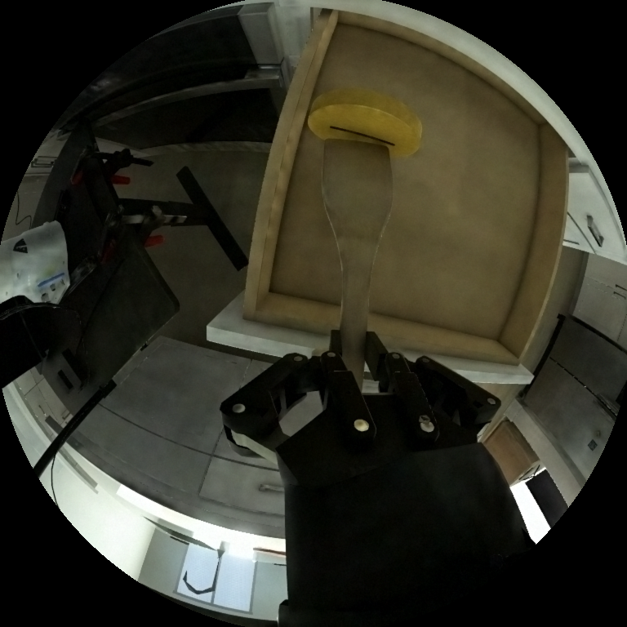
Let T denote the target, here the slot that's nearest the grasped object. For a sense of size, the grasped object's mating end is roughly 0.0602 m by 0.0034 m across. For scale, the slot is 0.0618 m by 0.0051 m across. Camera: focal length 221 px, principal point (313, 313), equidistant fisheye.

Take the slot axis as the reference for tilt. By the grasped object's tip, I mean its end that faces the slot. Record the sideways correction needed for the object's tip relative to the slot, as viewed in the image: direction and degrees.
Right, 10°
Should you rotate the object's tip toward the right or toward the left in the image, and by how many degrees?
Toward the right, 10°
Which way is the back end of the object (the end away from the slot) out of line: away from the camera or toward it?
Toward it
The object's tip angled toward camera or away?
away
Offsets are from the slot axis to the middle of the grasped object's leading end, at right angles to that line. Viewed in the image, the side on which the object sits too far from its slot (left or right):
Left
